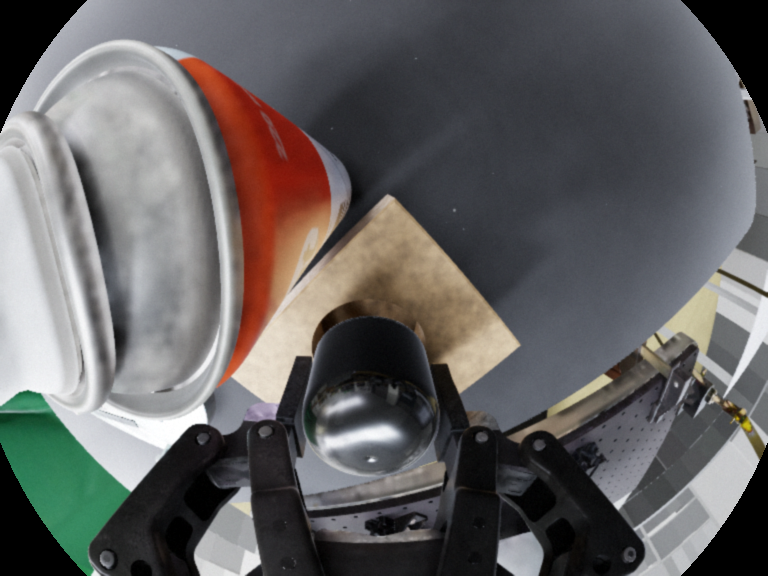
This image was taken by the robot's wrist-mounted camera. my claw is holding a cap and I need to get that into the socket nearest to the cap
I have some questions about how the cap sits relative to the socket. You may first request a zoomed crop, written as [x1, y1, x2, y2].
[220, 210, 500, 490]
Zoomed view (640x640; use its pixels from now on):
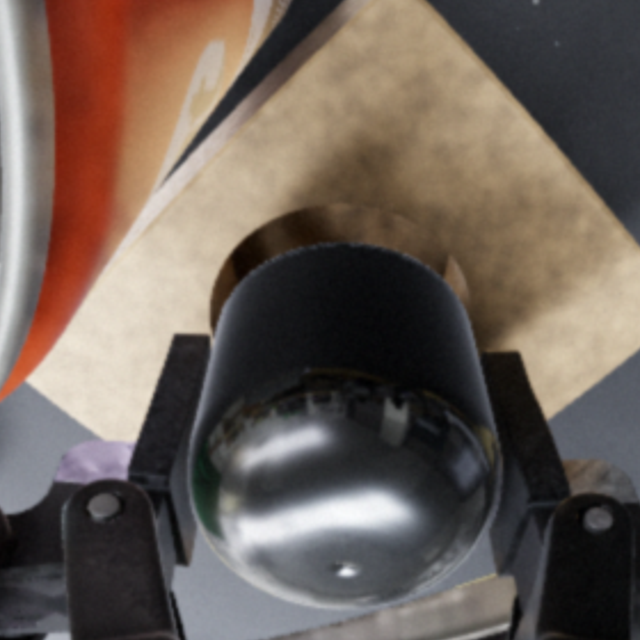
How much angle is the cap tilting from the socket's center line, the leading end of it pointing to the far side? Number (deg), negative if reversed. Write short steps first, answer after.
If it were straight, the cap would be seen about 36° from end-on
It's seen about 38° from end-on
Its back end leans 38 - 36 = 2° to the far side, so its leading end points to the near side
Final answer: -2
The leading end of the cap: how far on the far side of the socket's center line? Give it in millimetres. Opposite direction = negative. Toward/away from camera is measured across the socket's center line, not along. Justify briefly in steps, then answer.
Leading end at (344, 354), socket at (340, 325)
Gap along the axis ≈ 5.3 mm
Pushed straight in, it lands at (343, 340)
Its miss has a component of 15.1 px to the far side
Scale that way ≈ 3.88 px/mm
Offset = 15.1 / 3.88 = 3.9 mm
Final answer: +3.9
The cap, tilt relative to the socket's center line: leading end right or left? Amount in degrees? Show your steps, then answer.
Leading end at (344, 354)
50 mm back along its center line: (344, 556)
If it were straight, that would be at (348, 551)
The difference has a component of 4.4 px left
At about 6.88 px/mm, that's 4.4 / 6.88 = 0.6 mm
Its back end leans asin(0.6 / 50) = 1° that way, so its leading end points right
Final answer: Right, 1°
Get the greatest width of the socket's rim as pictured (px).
261 px
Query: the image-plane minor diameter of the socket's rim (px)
217 px
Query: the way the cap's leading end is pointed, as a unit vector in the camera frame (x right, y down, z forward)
[-0.04, -0.38, 0.92]
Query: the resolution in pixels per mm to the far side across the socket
3.9
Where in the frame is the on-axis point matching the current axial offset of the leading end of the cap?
(340, 339)
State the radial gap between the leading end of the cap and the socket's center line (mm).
4.0 mm
